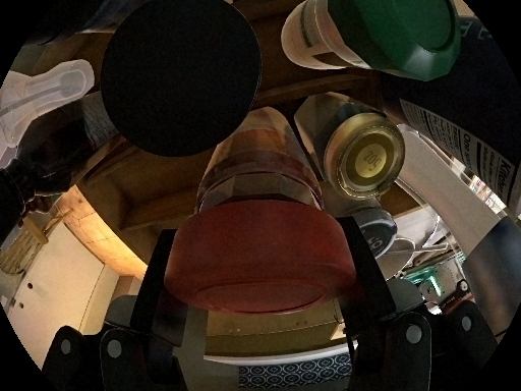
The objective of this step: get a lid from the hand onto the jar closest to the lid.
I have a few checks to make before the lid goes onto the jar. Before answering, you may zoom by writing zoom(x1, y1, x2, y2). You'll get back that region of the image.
zoom(160, 120, 400, 360)
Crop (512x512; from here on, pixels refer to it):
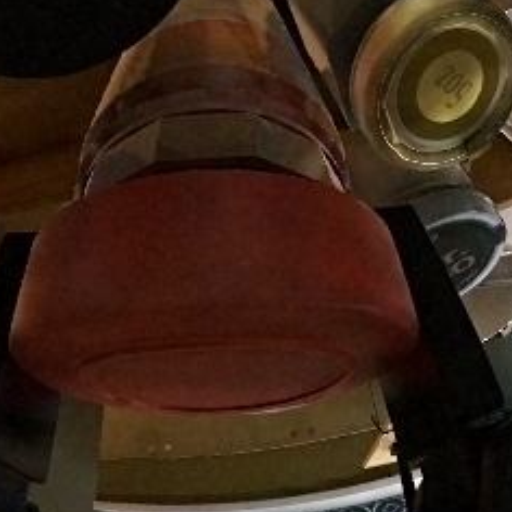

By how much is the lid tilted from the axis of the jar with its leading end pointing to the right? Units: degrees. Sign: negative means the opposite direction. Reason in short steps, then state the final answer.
Leading end at [213, 292]
10 mm back along its center line: [216, 353]
If it were straight, that would be at [215, 350]
The difference has a component of 0.4 px to the right
At about 7.2 px/mm, that's 0.4 / 7.2 = 0.1 mm
Its tail end leans asin(0.1 / 10) = 1° that way, so its leading end points to the left
So: -1

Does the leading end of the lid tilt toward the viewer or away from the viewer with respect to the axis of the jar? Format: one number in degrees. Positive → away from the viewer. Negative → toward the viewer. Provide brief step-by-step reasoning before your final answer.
If it were straight, the lid would be seen about 55° from end-on
It's seen about 64° from end-on
Its tail end leans 64 - 55 = 9° away from the viewer, so its leading end points toward the viewer
So: -9

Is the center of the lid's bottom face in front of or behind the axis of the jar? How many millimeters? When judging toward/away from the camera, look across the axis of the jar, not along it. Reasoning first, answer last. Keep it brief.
Leading end at [213, 292], jar at [215, 274]
Gap along the axis ≈ 5.0 mm
Pushed straight on, it lands at [213, 266]
Its miss has a component of 8.1 px toward the viewer
Scale that way ≈ 3.71 px/mm
Offset = 8.1 / 3.71 = 2.2 mm
So: 2.2 mm in front
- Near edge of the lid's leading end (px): [209, 166]
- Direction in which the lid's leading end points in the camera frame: [-0.03, -0.71, 0.70]
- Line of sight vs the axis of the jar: 53 degrees
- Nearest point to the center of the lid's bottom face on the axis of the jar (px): [216, 299]
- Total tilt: 8 degrees
